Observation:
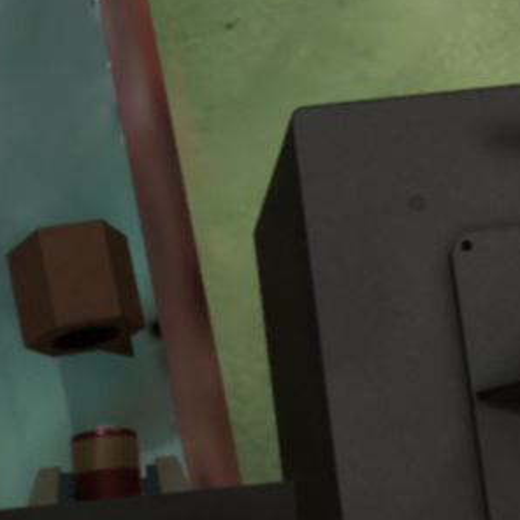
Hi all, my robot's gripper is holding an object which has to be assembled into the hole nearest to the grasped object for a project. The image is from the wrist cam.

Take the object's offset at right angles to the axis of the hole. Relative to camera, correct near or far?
Far
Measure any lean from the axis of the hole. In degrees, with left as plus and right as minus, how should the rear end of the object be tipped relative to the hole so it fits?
-6°
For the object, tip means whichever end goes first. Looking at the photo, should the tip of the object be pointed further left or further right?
It should be pointed further left.
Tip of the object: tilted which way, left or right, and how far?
6° to the right
